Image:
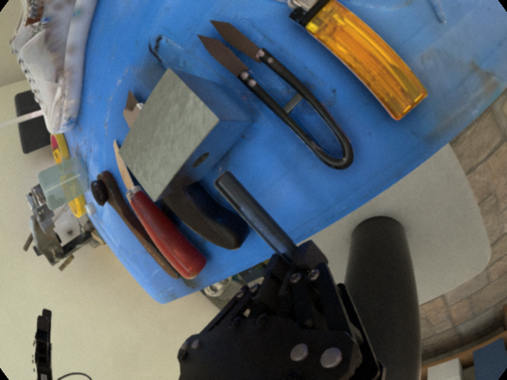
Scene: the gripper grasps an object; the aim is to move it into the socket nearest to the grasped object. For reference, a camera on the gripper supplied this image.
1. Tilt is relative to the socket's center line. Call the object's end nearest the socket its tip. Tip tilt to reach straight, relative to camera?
7° away from the camera.
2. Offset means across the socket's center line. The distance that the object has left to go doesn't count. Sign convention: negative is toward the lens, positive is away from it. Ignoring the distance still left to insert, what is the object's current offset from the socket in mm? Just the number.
-7.6
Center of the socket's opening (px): (200, 160)
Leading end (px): (220, 175)
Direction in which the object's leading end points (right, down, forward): [-0.66, -0.74, -0.14]
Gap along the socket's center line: 14.1 mm
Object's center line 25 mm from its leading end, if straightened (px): (254, 214)
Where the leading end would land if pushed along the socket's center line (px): (201, 154)
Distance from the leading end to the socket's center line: 7.8 mm
